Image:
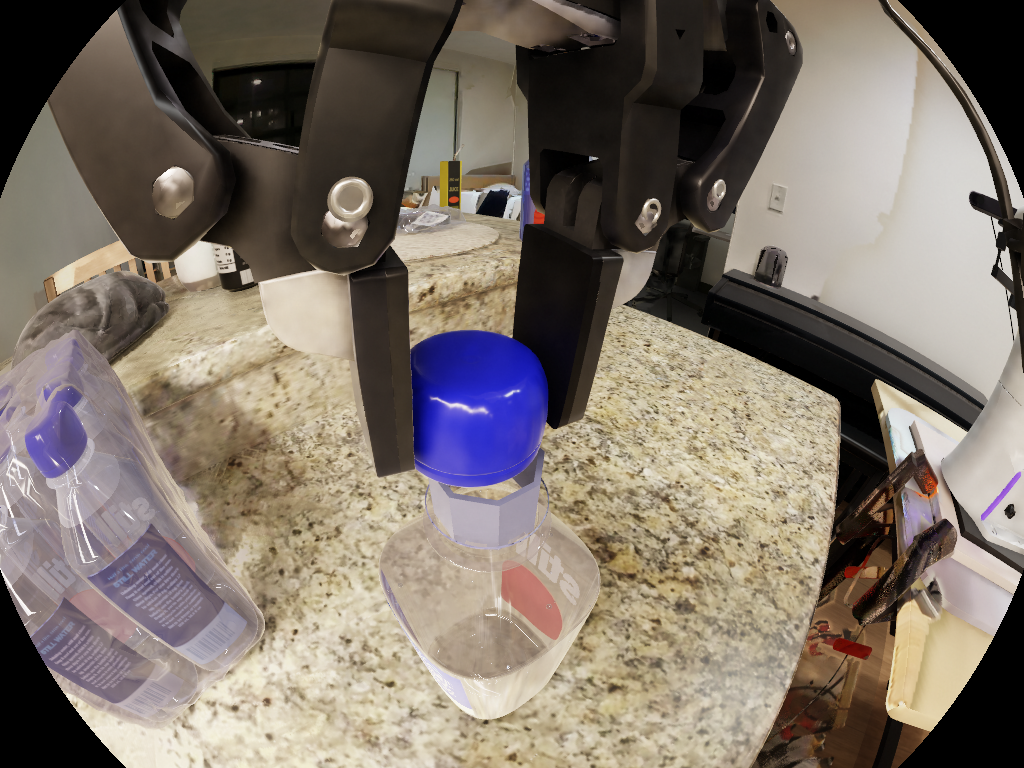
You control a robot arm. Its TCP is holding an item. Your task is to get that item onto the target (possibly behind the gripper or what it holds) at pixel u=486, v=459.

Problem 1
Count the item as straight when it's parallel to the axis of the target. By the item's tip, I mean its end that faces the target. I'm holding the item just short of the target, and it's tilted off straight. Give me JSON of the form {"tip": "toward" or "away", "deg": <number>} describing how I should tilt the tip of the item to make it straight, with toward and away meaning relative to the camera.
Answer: {"tip": "toward", "deg": 2}

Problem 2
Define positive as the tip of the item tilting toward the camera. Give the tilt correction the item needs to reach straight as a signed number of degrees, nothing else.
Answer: 2

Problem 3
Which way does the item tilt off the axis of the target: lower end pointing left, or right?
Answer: left

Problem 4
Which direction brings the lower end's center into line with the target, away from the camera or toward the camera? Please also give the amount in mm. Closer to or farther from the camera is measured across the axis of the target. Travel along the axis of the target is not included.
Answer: toward, 4 mm

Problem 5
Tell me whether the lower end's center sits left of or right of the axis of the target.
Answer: left

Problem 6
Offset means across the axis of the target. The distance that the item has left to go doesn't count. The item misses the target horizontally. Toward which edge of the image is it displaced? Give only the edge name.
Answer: left

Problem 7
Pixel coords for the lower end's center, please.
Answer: (470, 437)

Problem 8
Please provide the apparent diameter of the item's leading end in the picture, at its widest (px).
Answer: 139 px

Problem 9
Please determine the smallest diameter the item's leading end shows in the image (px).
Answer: 95 px

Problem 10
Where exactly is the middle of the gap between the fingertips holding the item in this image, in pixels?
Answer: (469, 416)

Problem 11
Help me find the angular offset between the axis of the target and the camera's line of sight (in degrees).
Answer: 46°

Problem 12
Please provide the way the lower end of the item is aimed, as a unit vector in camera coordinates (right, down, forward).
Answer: [-0.07, 0.82, 0.56]

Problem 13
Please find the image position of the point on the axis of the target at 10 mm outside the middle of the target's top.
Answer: (487, 424)

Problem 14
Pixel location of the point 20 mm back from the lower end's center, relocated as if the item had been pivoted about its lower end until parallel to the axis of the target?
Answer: (468, 358)

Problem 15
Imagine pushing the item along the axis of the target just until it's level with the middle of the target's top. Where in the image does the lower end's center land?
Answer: (470, 448)
